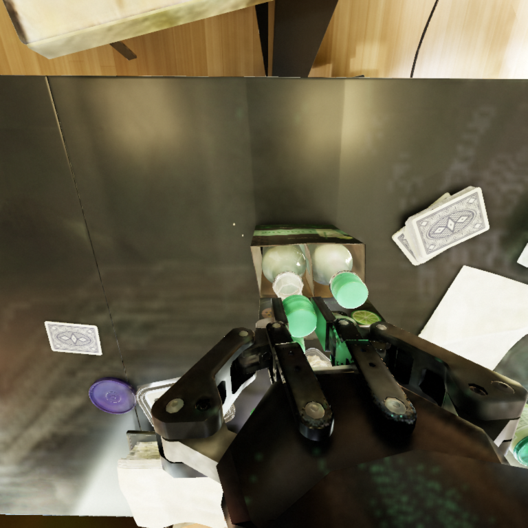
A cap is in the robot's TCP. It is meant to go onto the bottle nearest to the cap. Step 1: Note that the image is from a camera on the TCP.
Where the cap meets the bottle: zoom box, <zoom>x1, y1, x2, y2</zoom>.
<zoom>260, 250, 360, 350</zoom>
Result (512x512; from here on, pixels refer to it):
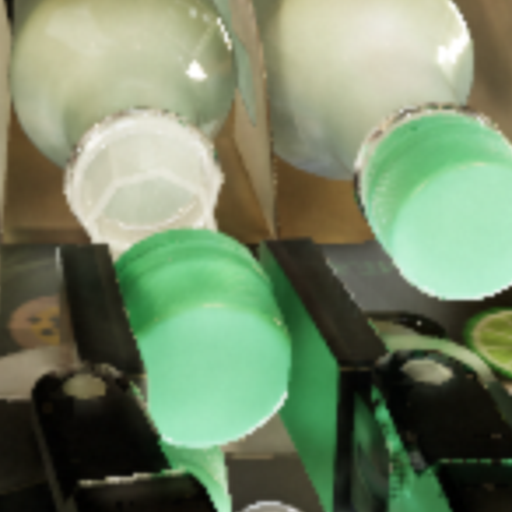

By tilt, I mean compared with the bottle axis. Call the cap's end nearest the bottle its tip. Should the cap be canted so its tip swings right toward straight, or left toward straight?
Right

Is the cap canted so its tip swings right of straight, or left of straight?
Left

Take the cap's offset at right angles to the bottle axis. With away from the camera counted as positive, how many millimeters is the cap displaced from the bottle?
5.2 mm

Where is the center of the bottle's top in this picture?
(152, 228)

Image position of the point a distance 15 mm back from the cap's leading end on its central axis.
(200, 363)

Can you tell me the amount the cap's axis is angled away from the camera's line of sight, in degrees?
37 deg

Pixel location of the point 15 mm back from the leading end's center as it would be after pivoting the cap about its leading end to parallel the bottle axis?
(194, 357)

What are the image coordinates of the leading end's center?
(181, 298)

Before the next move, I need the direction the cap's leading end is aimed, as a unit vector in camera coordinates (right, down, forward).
[-0.05, -0.41, 0.91]

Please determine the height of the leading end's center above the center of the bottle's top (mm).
13.3 mm

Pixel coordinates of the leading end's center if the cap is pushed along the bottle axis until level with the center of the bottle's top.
(171, 254)
